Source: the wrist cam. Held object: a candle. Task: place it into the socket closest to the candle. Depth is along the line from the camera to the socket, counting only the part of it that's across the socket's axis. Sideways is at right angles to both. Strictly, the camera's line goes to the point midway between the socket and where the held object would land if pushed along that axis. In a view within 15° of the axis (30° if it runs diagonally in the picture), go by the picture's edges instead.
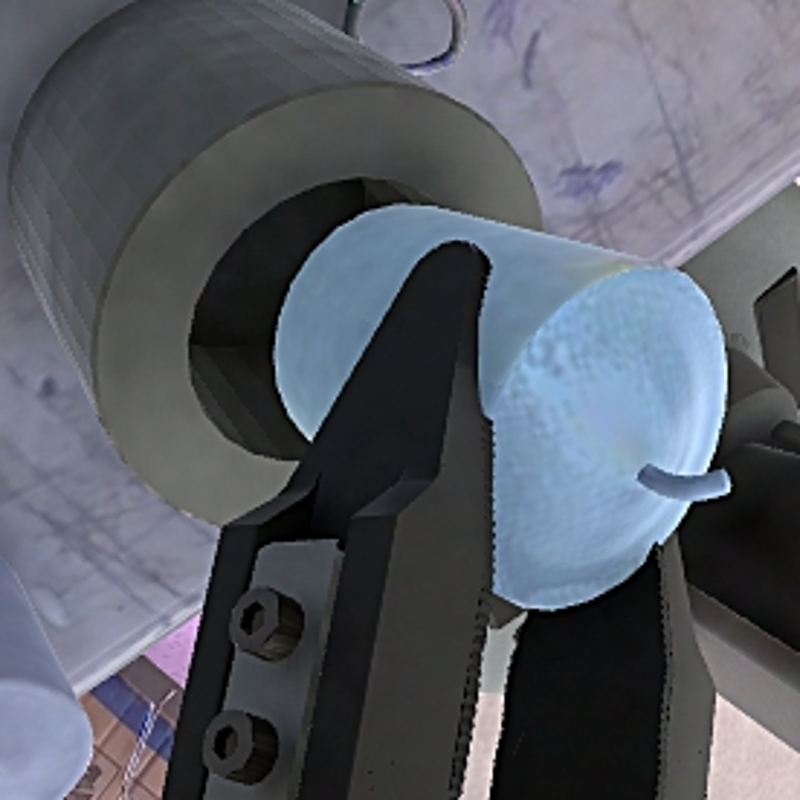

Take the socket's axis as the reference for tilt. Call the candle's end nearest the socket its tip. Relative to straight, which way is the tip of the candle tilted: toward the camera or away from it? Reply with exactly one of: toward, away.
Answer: away
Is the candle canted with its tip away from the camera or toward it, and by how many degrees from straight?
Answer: Tip away from the camera, 2°
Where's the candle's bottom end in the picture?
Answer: [382, 330]
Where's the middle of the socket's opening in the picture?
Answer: [338, 327]
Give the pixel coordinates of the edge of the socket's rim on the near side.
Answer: [243, 230]
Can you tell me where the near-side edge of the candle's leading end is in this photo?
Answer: [305, 251]
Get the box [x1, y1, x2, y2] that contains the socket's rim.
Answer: [187, 177, 474, 461]
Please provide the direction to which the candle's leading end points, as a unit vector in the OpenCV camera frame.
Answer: [-0.64, -0.26, 0.72]
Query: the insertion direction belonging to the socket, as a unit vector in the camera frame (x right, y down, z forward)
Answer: [-0.53, -0.43, 0.73]
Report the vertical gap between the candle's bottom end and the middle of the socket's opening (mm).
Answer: 5.0 mm
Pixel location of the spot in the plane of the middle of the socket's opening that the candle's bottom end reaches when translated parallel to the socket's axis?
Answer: [365, 312]
